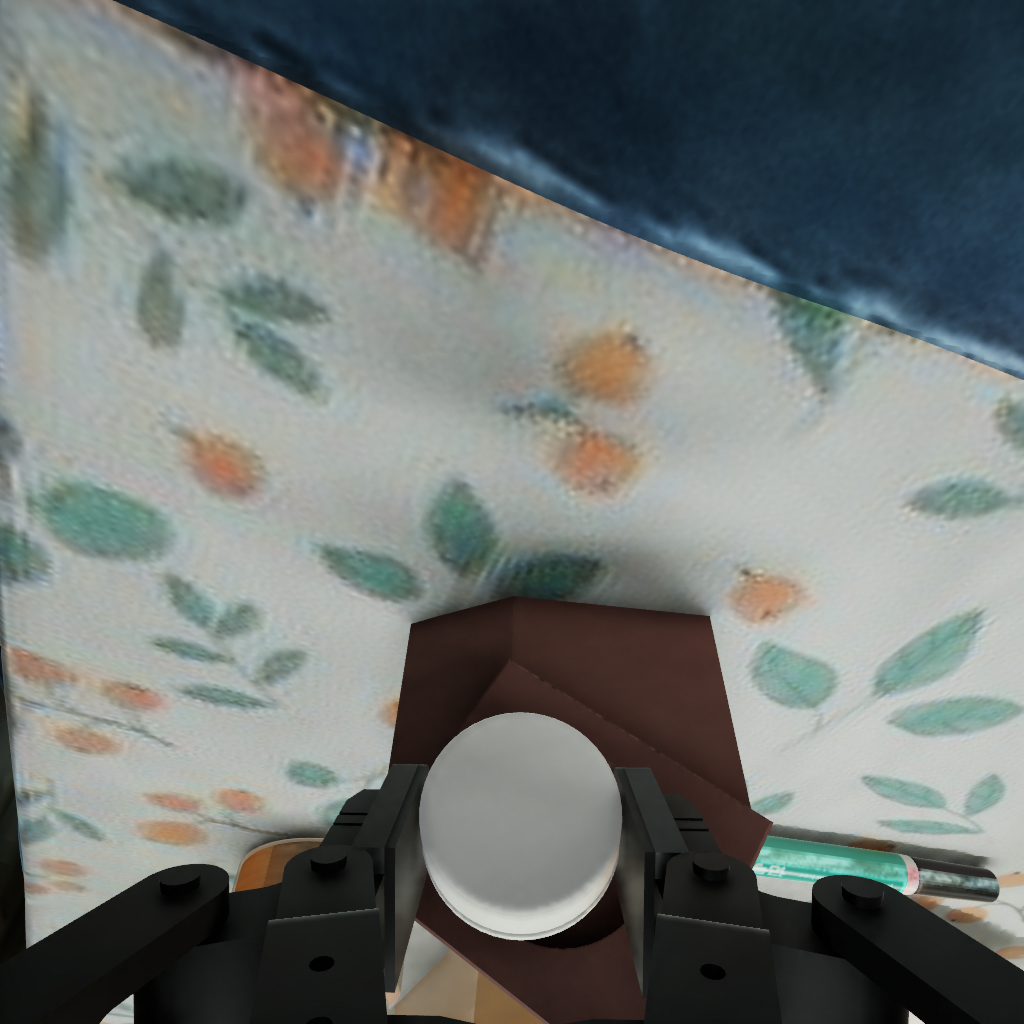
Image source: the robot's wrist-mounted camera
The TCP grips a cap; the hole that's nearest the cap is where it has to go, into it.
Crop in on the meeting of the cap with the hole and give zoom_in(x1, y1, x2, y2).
zoom_in(320, 584, 760, 1024)
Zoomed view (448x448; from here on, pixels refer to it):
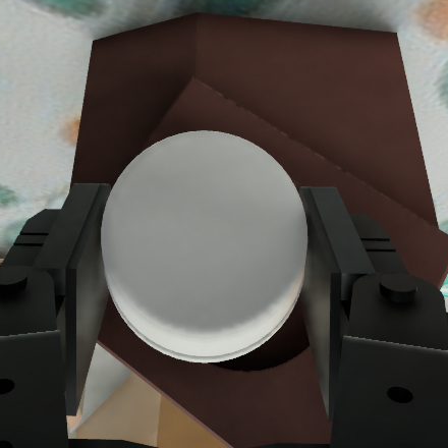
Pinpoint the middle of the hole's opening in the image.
(243, 260)
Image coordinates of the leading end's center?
(204, 250)
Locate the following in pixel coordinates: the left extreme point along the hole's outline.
(147, 261)
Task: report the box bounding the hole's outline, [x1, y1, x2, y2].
[147, 163, 341, 370]
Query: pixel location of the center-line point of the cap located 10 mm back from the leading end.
(204, 233)
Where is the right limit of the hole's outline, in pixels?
(340, 259)
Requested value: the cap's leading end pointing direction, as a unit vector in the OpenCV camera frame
[0.02, 0.64, 0.77]
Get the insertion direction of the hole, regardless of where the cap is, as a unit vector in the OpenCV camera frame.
[0.04, 0.54, 0.84]
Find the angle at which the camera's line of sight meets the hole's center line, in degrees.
9.7
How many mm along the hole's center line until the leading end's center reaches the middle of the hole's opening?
Unclear when looking along the axis: probably 19 to 39 mm. A look from the side would help.
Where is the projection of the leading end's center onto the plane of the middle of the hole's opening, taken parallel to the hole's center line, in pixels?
(209, 277)
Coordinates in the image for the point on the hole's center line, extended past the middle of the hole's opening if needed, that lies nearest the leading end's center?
(245, 230)
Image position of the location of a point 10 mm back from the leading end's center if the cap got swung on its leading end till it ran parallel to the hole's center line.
(203, 239)
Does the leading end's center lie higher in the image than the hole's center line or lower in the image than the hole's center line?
lower
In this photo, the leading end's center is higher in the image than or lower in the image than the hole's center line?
lower
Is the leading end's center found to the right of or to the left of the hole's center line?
left
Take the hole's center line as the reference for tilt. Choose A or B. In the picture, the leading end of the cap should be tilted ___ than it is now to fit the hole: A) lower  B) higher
B
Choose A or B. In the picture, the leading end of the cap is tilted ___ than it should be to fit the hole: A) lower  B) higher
A
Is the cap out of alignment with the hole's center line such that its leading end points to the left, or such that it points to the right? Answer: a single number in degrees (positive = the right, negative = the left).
-1.2
